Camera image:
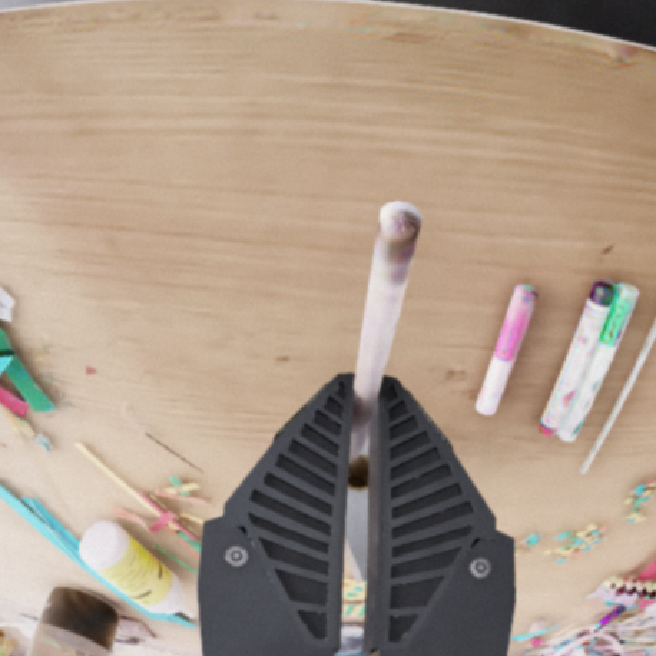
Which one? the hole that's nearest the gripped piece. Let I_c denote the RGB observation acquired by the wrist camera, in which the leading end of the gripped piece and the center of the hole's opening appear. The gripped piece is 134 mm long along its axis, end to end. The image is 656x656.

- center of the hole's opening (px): (358, 472)
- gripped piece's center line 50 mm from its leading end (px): (360, 416)
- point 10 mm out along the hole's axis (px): (360, 466)
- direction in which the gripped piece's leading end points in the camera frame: [-0.07, 0.60, 0.80]
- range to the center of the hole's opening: 20.0 cm
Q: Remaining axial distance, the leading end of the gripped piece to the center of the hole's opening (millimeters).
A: Can't tell exactly from nearly end-on: about 0 to 16 mm. A side view would settle it.
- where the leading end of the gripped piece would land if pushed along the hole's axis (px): (350, 462)
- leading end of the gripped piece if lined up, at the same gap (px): (359, 469)
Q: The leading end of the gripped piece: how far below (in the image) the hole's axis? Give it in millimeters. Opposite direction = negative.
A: -3.6
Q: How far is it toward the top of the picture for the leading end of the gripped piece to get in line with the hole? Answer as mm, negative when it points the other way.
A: -3.6
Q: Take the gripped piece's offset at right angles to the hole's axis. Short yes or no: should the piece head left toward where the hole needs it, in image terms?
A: No
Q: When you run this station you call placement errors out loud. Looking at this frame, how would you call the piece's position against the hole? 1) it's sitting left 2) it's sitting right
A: 1
